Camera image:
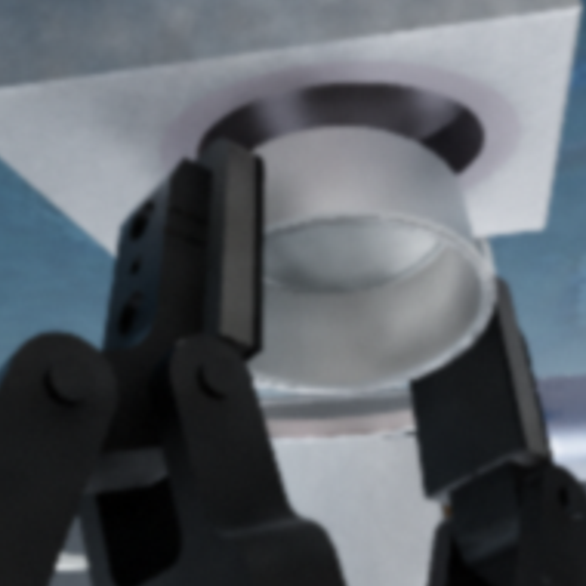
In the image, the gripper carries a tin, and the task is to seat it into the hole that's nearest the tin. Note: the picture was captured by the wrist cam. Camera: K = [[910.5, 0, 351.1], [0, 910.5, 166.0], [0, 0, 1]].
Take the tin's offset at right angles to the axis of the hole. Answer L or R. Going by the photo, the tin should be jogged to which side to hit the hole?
R
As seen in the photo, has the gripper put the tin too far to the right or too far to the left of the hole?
It has put it too far to the left.
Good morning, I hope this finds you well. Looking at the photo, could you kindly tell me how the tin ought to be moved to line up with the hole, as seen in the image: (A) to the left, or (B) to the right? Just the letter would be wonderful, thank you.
B
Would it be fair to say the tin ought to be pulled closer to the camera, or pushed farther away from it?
pulled
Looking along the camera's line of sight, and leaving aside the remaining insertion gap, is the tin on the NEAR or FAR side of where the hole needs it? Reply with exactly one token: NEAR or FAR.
FAR
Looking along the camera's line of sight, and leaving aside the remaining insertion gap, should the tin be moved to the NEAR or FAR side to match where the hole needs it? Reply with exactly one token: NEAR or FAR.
NEAR
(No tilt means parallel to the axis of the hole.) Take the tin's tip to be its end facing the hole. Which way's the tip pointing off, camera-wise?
Away from the camera.
